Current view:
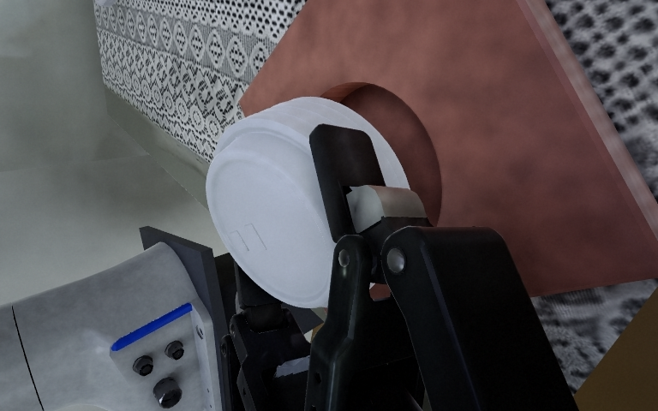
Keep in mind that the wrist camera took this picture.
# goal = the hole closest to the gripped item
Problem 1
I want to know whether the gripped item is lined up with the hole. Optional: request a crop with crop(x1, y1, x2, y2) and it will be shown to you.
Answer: crop(70, 0, 450, 380)
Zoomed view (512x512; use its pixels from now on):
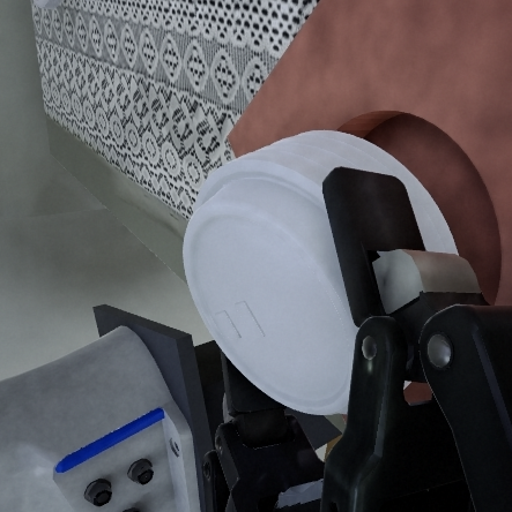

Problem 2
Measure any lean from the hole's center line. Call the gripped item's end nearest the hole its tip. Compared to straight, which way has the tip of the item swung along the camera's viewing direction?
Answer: Away from the camera

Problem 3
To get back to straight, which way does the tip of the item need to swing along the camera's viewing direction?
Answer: Toward the camera

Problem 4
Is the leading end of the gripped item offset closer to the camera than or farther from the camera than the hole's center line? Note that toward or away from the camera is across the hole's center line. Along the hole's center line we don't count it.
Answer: farther

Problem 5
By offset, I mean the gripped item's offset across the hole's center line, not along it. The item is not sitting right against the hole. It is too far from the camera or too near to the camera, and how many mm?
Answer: Too far from the camera, by 6.7 mm.
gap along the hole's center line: 10.5 mm
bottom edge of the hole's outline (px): (414, 370)

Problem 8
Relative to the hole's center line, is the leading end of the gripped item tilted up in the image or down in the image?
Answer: up
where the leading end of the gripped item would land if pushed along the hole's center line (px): (368, 251)
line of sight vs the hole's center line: 44°
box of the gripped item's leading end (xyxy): [255, 129, 463, 361]
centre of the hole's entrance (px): (382, 246)
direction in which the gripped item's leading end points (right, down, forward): [0.58, -0.46, 0.67]
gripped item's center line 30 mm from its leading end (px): (284, 302)
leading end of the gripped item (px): (346, 257)
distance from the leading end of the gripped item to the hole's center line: 6.7 mm
